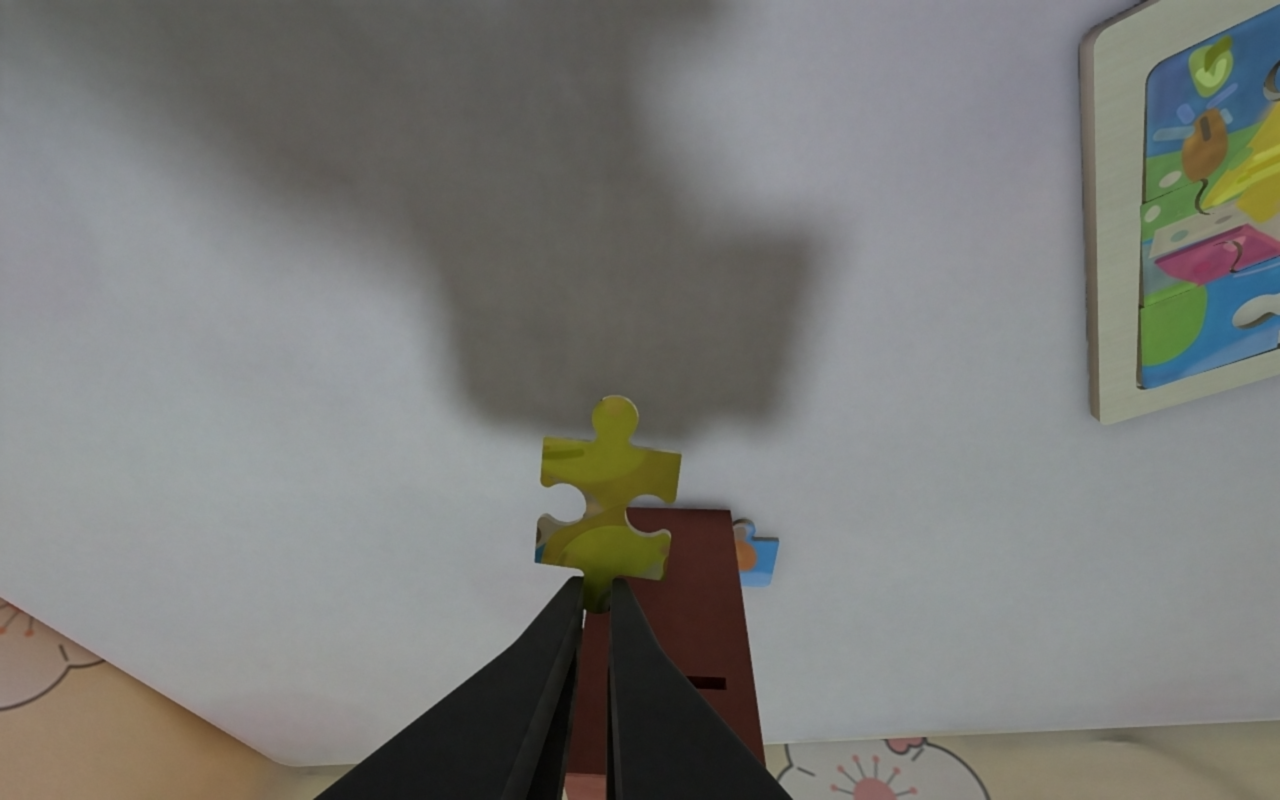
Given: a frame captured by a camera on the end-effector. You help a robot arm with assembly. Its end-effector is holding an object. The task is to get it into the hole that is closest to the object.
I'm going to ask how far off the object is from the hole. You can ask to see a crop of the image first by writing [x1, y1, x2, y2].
[450, 380, 870, 800]
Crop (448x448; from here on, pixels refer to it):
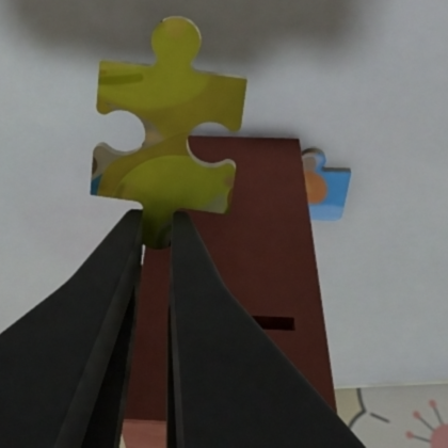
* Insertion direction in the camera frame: [0.02, 0.82, 0.57]
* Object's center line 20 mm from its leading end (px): (164, 159)

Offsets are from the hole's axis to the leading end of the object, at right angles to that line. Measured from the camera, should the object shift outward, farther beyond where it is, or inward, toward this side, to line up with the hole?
Outward

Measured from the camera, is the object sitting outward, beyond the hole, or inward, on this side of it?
Inward

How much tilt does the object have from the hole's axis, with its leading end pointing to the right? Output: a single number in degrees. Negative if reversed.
-8
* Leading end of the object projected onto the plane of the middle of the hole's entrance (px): (165, 331)
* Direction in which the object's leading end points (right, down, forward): [-0.11, 0.98, 0.19]

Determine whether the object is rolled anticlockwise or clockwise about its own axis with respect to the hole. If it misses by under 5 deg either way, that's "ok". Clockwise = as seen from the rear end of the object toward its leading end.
ok

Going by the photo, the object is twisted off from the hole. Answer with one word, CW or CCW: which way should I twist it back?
CCW
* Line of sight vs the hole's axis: 25 deg

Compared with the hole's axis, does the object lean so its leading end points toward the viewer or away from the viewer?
Toward

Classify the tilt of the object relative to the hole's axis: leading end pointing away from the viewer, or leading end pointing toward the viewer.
Toward

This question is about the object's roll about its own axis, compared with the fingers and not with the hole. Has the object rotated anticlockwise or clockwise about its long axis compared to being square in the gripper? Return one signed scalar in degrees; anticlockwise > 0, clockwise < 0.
-5
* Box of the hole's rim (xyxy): [175, 312, 295, 330]
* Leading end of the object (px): (155, 246)
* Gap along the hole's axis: 37.6 mm
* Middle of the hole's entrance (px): (234, 321)
